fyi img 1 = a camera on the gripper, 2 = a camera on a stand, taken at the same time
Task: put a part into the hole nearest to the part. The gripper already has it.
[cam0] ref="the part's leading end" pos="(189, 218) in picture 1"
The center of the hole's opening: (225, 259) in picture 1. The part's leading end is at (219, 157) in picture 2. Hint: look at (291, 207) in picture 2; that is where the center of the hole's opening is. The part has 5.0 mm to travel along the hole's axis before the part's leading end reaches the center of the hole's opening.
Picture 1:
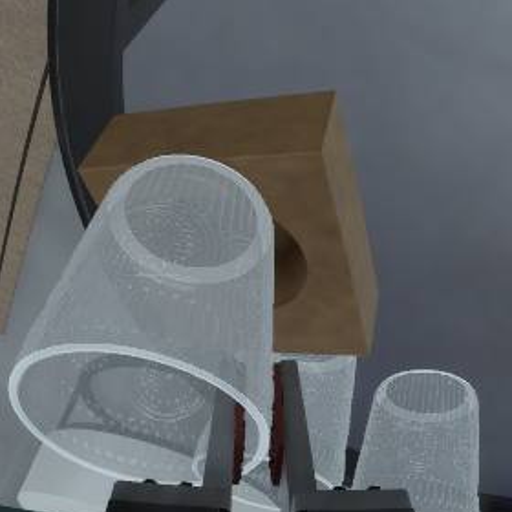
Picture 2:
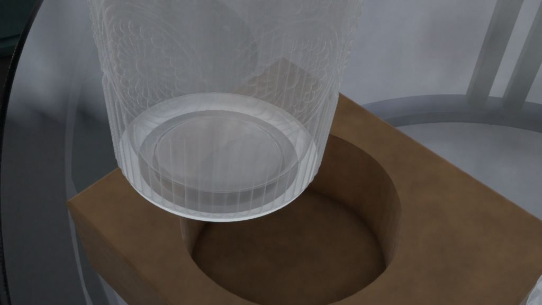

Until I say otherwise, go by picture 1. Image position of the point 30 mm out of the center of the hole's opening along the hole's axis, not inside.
(204, 314)
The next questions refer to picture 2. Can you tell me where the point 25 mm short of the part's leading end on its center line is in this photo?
(222, 96)
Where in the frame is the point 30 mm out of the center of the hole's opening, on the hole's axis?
(294, 146)
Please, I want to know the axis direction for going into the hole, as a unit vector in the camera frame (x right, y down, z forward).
[-0.01, 0.66, 0.75]
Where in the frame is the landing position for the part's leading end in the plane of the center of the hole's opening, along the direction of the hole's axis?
(219, 166)
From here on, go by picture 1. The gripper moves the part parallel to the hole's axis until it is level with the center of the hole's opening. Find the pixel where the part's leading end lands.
(193, 210)
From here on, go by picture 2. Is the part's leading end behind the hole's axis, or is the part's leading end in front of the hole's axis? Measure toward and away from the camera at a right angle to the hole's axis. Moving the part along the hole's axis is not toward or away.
Behind
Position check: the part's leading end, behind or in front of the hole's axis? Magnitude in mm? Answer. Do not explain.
18.2 mm behind
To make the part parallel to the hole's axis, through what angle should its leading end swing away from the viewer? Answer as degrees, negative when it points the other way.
+9
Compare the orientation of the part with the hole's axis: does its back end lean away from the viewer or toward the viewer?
Away
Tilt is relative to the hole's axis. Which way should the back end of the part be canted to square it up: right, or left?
It should be canted left.
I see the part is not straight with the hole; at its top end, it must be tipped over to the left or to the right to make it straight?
It must be tipped to the left.
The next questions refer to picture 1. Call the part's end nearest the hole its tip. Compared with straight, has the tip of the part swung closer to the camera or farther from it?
farther
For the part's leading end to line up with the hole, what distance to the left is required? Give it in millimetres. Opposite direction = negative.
-20.0
